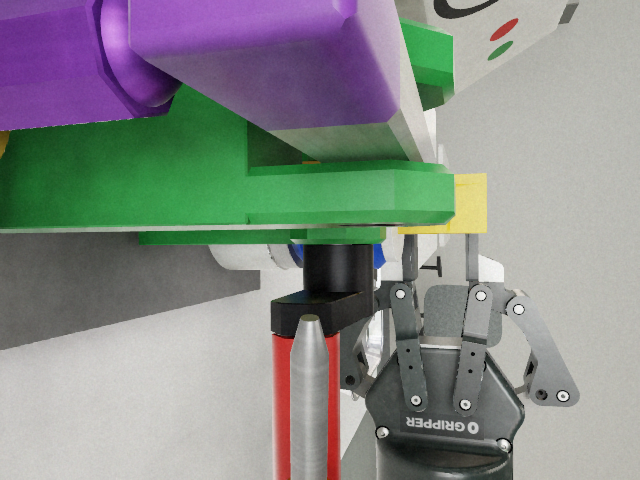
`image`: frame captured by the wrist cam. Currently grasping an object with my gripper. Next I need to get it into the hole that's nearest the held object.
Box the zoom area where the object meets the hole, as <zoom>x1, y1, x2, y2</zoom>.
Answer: <zoom>130, 130, 480, 480</zoom>
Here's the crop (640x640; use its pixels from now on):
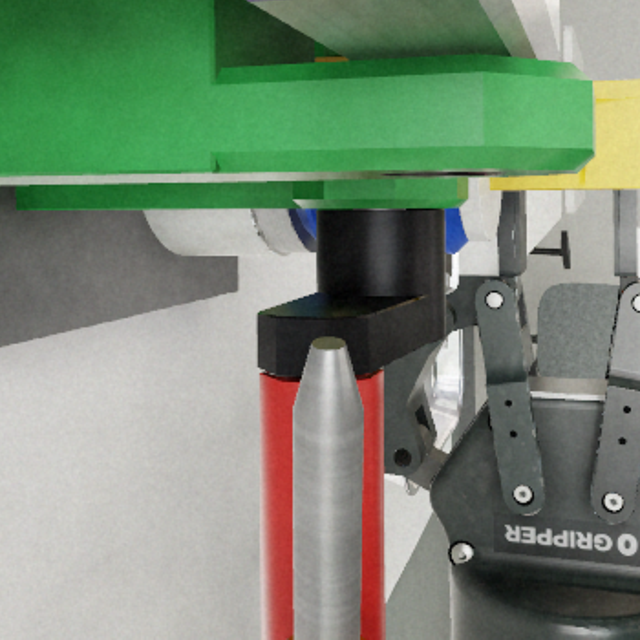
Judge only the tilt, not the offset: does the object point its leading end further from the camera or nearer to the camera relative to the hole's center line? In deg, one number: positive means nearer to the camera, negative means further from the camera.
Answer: 15
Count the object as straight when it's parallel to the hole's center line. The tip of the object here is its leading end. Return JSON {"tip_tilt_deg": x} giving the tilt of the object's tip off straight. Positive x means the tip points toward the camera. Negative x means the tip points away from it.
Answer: {"tip_tilt_deg": 15}
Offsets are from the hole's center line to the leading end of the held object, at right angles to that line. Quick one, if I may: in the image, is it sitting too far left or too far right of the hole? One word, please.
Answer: left
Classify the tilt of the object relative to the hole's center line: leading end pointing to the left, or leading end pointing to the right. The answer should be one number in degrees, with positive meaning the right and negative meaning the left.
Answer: 1
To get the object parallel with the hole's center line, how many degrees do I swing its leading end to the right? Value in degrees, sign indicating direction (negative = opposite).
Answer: -1
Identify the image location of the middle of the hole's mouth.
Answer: (443, 173)
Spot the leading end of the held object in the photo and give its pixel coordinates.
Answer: (328, 343)
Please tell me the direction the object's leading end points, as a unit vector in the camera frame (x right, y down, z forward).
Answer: [0.01, -0.97, -0.25]
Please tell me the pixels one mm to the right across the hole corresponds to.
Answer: 12.2
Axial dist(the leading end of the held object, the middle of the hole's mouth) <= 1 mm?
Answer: No
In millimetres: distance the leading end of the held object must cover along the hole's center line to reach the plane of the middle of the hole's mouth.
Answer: 14 mm
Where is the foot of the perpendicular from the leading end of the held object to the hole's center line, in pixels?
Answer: (444, 343)
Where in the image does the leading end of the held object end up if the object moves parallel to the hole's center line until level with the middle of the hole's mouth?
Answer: (327, 174)
